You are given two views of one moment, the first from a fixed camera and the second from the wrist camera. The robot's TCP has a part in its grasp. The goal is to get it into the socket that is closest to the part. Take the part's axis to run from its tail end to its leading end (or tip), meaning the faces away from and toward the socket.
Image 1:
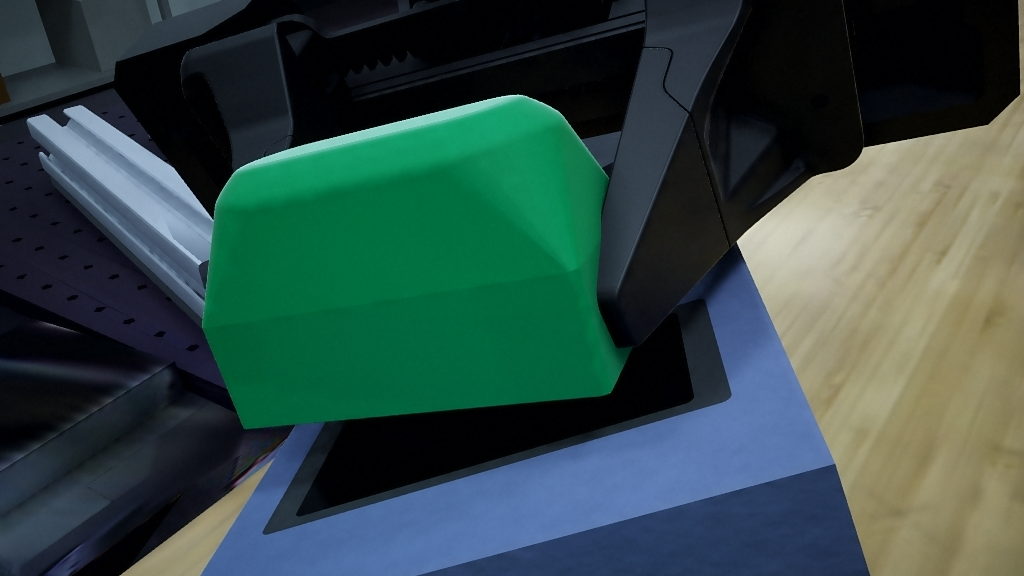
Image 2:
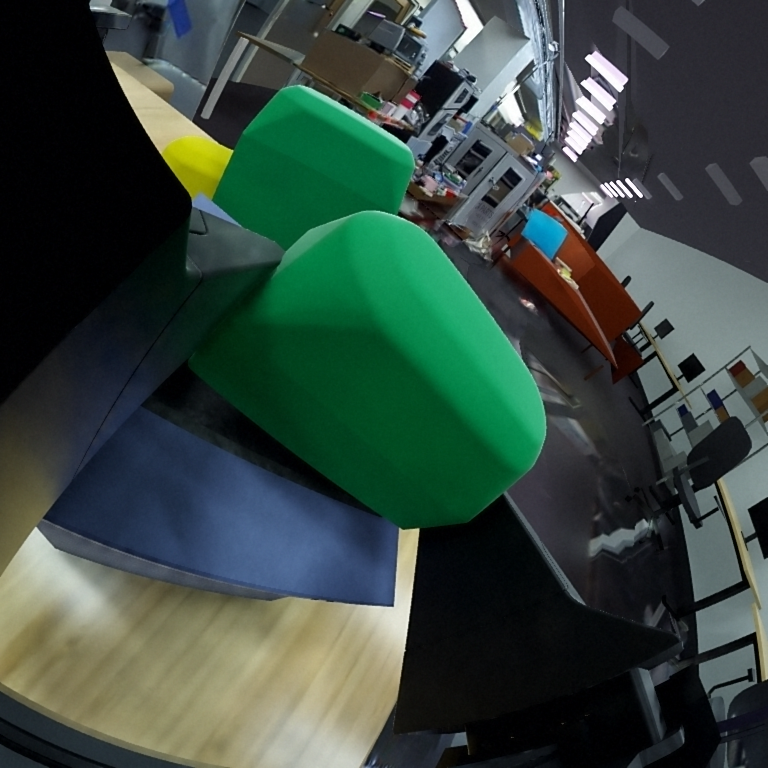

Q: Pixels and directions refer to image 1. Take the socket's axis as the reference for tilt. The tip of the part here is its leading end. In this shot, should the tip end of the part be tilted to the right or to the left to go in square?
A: It should be tilted to the right.
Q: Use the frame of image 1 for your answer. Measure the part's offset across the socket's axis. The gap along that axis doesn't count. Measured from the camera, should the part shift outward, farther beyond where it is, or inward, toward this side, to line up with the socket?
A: Inward
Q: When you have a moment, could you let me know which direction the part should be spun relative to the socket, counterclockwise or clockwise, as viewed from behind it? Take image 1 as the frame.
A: Counterclockwise
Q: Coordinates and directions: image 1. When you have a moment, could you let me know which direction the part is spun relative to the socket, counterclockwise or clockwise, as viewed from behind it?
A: Clockwise
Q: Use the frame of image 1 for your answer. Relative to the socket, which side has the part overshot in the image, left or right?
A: Left
